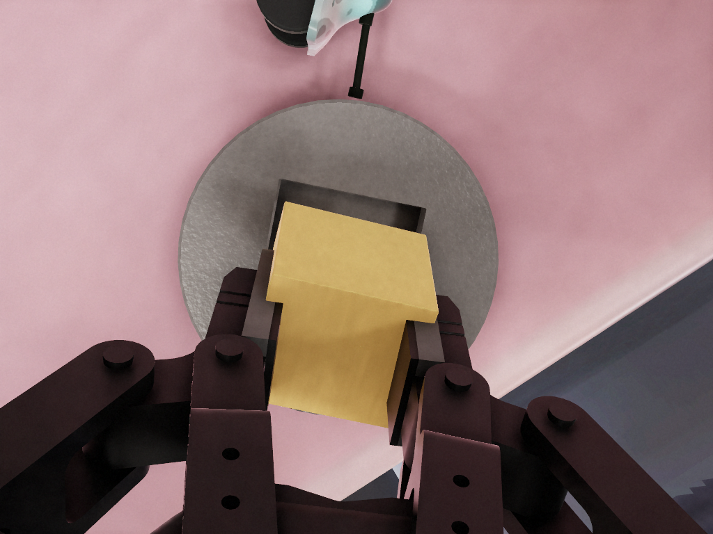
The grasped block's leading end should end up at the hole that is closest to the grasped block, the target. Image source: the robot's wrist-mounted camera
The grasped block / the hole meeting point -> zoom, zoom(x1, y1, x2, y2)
zoom(200, 100, 490, 390)
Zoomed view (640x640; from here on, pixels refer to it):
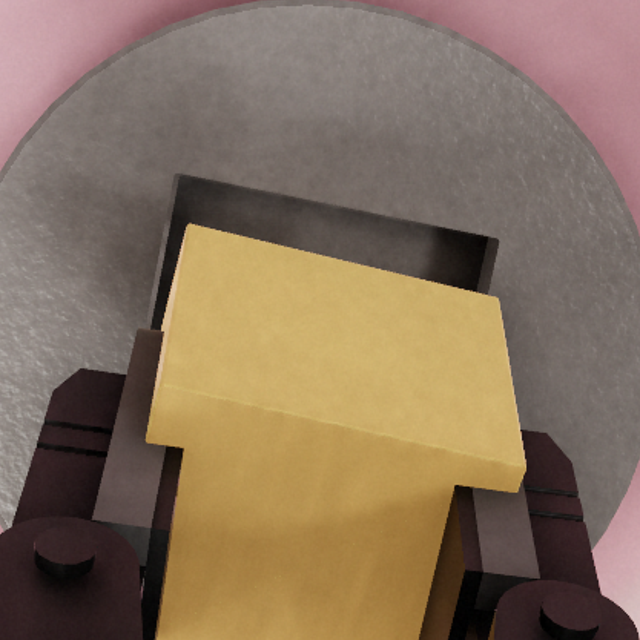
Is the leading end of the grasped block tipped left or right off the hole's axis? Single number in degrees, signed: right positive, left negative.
1.3
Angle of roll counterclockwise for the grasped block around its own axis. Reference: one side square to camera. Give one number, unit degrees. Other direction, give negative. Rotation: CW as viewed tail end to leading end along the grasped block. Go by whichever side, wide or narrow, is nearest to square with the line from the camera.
-13.0
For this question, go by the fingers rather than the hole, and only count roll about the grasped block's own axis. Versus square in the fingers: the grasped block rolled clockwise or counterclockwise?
Clockwise
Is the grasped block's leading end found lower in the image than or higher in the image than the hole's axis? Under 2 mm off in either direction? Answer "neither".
neither
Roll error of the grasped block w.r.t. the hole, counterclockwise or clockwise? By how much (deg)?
Clockwise, 3.2°
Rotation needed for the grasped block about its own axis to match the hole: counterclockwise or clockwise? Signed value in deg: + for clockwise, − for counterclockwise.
-3.2
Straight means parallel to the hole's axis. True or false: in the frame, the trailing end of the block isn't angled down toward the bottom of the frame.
False
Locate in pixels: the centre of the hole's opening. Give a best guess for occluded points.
(306, 359)
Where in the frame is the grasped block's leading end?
(307, 386)
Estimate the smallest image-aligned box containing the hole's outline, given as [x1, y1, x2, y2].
[116, 172, 500, 539]
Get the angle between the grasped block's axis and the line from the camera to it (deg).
31.0°
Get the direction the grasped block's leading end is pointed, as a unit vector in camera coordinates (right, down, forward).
[0.00, -0.51, 0.86]
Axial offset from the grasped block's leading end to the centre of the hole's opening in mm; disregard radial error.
Hard to tell when looking along the axis: probably 7 to 29 mm. A look from the side would settle it.
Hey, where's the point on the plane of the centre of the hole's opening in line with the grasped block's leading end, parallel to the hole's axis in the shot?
(306, 360)
